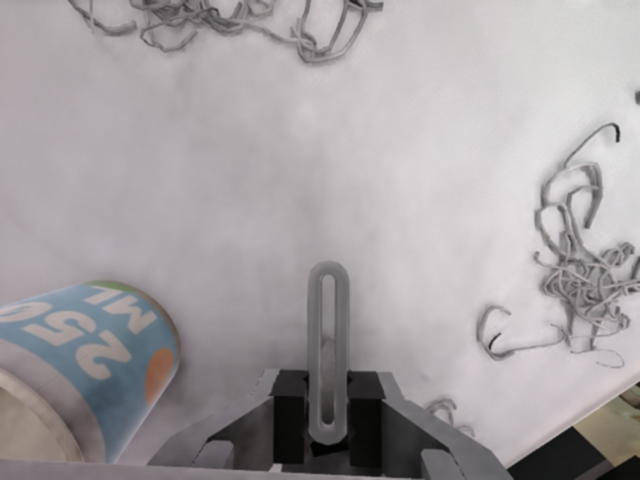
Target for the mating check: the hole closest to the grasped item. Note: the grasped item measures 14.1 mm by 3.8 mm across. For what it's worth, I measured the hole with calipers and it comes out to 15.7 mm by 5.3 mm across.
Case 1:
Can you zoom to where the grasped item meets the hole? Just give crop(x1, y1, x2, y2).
crop(150, 240, 390, 480)
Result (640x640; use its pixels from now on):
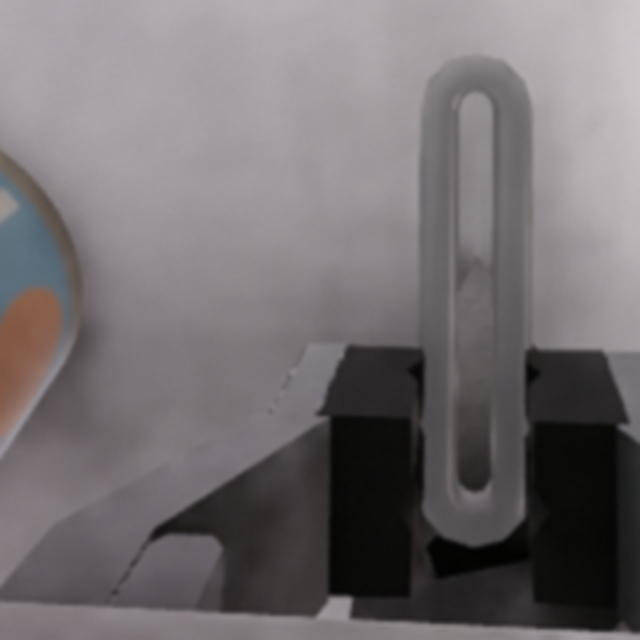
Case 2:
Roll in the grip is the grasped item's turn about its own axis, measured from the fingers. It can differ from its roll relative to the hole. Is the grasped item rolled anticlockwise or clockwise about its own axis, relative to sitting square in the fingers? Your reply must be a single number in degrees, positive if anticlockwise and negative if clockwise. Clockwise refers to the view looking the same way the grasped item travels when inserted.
+0.7
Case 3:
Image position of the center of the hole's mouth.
[484, 547]
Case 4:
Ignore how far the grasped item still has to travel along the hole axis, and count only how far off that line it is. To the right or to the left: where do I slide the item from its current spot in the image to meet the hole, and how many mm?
To the right, 0.9 mm
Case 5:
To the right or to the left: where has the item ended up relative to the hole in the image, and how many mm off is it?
To the left, 0.9 mm
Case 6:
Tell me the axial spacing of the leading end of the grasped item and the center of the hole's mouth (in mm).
3.2 mm
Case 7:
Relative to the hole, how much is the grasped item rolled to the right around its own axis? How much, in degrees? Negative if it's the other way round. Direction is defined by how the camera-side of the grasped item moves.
+1.1
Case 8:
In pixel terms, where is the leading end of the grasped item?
[473, 540]
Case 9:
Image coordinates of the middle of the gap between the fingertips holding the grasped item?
[474, 398]
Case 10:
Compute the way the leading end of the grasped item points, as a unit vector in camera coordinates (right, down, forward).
[-0.01, 1.00, -0.05]
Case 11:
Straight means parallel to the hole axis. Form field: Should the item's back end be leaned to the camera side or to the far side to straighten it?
The back end should be leaned 9.3° to the camera side.
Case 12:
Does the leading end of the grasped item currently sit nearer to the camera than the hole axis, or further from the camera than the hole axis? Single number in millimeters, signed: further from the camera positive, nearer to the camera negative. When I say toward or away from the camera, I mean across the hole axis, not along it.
-1.3
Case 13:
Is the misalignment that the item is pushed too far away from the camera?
No
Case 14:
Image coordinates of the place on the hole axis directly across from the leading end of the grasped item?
[477, 527]
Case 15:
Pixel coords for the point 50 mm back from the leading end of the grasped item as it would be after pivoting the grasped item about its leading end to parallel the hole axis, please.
[349, 180]
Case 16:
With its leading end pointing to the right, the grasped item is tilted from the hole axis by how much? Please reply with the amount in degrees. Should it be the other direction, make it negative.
-19.5
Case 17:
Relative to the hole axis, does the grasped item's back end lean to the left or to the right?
Right
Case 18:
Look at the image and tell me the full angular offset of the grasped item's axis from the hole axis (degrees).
21.5°
